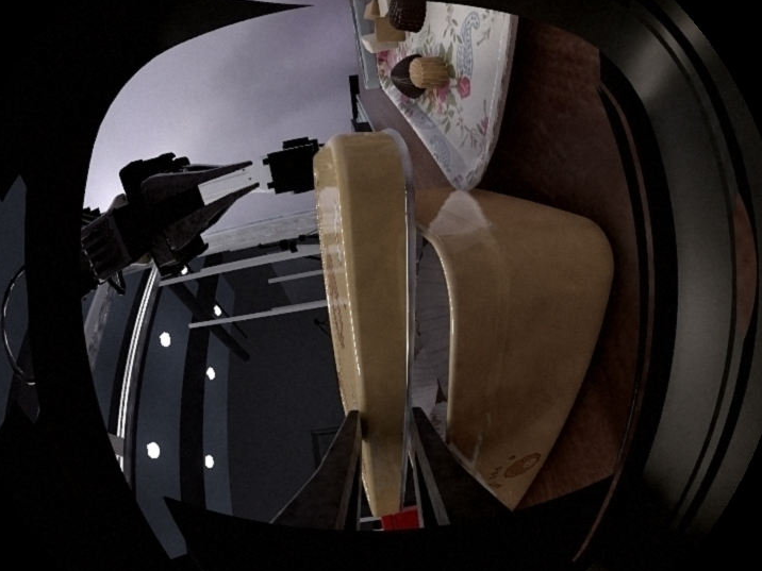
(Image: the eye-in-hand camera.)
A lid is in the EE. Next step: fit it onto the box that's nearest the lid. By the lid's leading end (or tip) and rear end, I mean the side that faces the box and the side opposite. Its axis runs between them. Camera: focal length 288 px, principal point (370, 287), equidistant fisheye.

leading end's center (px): (371, 343)
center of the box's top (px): (410, 395)
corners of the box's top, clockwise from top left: (372, 192), (452, 251), (433, 545), (401, 422)
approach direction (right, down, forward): [0.98, -0.17, 0.05]
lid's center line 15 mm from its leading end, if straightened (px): (342, 348)
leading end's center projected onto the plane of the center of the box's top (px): (399, 338)
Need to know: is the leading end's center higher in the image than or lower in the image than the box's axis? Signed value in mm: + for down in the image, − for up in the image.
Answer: -30.7
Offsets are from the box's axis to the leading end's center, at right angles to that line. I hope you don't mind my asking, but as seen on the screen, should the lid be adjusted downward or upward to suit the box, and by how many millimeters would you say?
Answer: Downward, 30.7 mm
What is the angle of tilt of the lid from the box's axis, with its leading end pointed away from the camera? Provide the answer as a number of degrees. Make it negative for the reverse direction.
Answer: 8
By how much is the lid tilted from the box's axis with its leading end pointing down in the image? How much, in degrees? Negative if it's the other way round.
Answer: -1
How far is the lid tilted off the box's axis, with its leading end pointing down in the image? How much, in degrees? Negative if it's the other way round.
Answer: -1
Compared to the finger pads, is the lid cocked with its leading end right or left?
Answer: right
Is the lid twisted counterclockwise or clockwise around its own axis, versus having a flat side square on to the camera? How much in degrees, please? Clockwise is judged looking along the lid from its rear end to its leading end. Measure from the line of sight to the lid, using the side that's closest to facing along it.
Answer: clockwise, 36°
